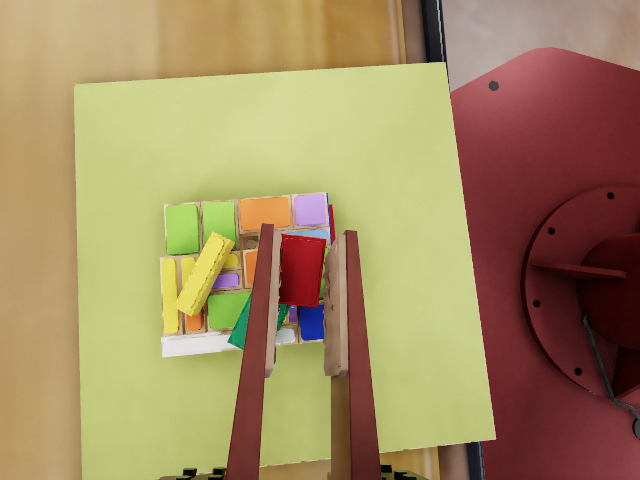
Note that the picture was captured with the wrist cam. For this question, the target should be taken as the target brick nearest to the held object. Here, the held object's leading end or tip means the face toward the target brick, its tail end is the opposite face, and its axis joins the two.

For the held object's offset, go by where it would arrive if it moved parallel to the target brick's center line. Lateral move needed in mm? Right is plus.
-12.3 mm
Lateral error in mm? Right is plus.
12.3 mm
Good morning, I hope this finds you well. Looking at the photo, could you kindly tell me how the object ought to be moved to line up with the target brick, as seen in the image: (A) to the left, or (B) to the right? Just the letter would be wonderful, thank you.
A
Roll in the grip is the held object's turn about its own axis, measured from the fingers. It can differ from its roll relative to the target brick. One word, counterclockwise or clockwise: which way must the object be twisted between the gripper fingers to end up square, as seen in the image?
counterclockwise
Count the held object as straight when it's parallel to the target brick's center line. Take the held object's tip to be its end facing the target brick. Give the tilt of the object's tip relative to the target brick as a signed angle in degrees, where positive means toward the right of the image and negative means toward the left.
-6°
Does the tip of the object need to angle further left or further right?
Further right
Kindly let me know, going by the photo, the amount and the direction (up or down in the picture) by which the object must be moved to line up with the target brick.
Down, 16.6 mm
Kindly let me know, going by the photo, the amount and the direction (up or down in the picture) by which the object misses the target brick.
Up, 16.6 mm
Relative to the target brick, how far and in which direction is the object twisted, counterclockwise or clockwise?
It's twisted 19° counterclockwise.
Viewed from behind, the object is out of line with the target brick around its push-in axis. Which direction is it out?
Counterclockwise
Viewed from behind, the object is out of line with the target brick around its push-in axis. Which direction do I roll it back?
Clockwise
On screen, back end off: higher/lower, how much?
Lower, 10°
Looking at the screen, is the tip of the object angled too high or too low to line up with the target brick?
Too high
